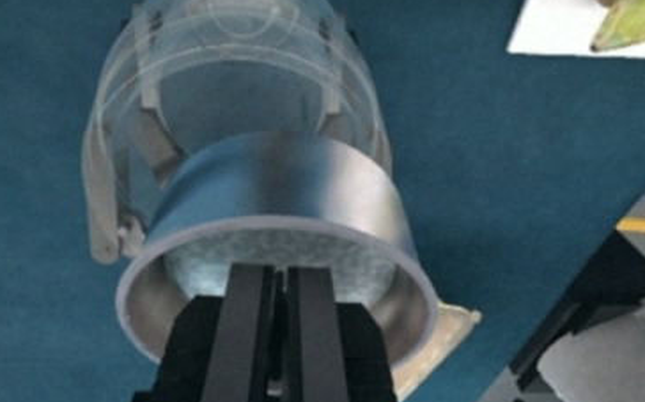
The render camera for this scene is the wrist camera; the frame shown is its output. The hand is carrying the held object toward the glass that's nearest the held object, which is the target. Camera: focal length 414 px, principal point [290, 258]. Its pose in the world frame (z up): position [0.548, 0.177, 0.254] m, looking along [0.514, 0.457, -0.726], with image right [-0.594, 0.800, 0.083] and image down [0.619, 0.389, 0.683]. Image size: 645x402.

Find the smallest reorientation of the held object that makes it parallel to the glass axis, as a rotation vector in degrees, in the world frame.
[-1, -8, 0]

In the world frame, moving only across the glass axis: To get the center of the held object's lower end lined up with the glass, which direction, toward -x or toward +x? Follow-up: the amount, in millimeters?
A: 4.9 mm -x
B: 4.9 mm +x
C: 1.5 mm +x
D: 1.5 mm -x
C

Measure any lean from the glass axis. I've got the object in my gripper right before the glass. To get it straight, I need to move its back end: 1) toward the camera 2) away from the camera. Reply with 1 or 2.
1

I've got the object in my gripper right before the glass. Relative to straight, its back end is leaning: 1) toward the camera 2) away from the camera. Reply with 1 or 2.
2

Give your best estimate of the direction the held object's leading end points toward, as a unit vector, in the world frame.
[-0.14, 0.02, -0.99]

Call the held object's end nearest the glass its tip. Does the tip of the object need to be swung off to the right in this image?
No.

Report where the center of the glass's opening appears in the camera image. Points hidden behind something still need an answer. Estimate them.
[243, 200]

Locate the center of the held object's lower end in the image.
[281, 236]

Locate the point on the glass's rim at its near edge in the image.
[231, 59]

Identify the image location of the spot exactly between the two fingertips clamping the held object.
[277, 335]

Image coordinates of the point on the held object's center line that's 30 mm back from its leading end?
[275, 380]

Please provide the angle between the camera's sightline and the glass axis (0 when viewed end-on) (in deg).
35 deg

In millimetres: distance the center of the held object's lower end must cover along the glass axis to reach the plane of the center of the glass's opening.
7.8 mm

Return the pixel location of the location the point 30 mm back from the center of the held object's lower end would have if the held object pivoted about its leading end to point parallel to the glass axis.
[295, 369]

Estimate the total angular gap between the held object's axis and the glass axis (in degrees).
8 deg
